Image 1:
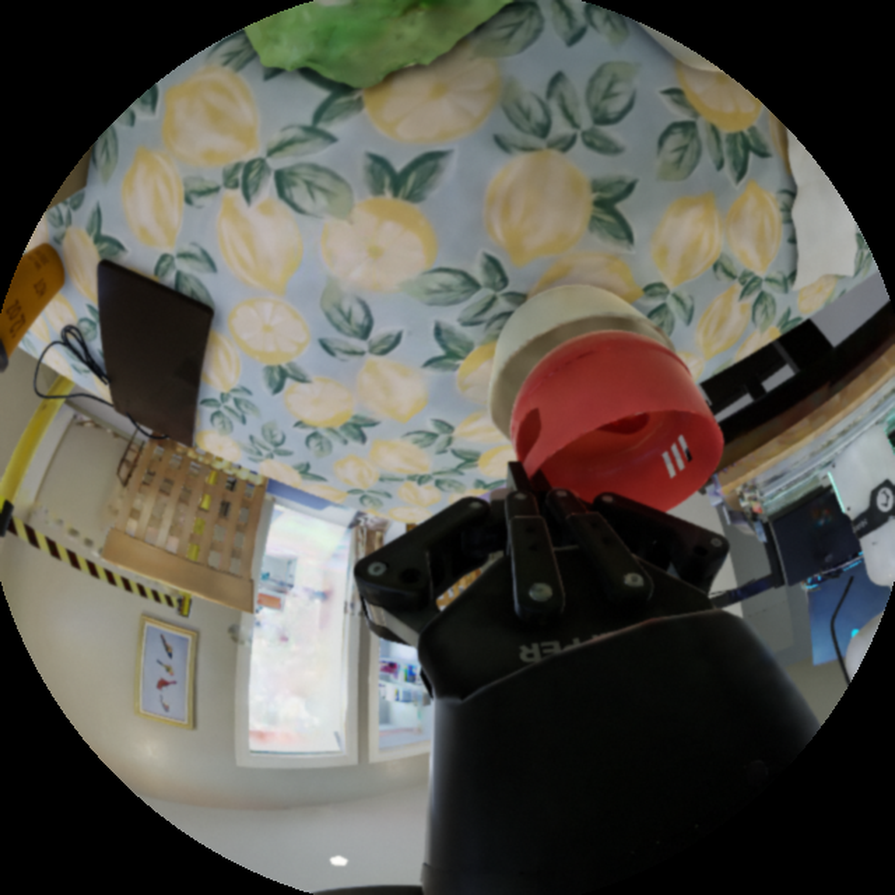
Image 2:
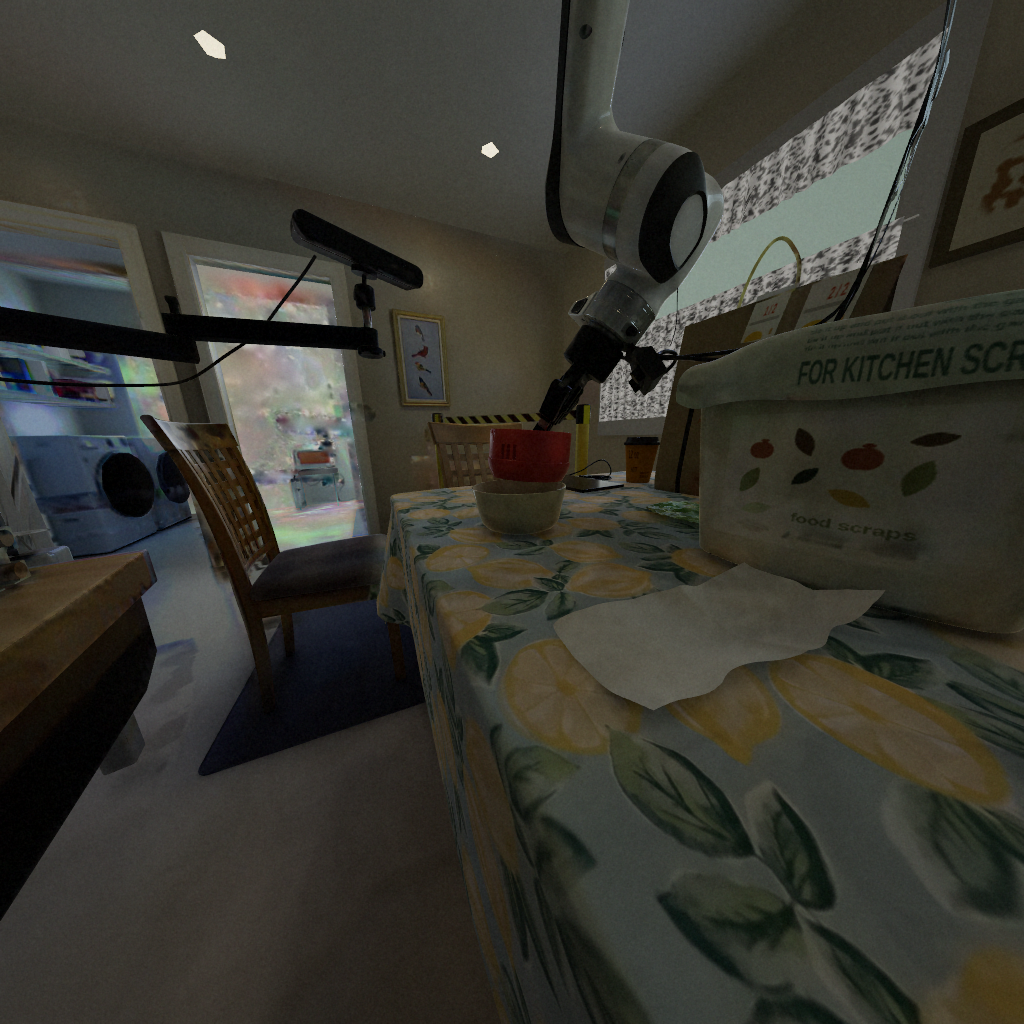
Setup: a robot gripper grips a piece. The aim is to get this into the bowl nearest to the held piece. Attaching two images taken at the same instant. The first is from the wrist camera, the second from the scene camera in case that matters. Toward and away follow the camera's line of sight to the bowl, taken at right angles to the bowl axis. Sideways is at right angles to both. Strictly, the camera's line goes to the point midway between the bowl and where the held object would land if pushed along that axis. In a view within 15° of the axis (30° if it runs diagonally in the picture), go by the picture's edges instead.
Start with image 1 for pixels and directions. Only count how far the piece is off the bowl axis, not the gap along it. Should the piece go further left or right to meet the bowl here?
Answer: left
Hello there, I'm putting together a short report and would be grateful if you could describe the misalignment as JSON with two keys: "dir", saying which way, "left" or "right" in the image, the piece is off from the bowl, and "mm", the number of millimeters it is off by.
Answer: {"dir": "right", "mm": 5.5}
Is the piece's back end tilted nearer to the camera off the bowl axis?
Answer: Yes
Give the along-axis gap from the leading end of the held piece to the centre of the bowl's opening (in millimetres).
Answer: 12.2 mm
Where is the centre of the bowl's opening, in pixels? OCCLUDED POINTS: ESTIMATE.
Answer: (588, 398)
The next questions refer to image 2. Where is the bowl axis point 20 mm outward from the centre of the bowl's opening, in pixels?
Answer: (518, 472)
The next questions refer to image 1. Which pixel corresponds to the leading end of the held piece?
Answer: (596, 398)
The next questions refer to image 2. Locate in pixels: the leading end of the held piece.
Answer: (527, 477)
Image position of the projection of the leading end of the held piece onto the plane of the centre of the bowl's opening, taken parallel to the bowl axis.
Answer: (527, 485)
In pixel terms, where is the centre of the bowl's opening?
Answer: (518, 485)
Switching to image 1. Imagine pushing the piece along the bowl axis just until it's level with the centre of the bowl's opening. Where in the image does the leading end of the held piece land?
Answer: (591, 385)
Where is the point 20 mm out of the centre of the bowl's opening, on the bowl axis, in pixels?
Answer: (596, 420)
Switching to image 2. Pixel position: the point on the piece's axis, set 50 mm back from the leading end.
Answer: (529, 444)
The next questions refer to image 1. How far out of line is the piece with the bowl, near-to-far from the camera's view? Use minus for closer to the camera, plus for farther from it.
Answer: -12.3 mm
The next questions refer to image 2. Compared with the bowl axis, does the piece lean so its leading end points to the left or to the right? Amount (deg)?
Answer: Left, 5°
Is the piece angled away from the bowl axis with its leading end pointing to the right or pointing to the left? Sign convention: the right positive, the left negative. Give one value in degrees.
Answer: -5
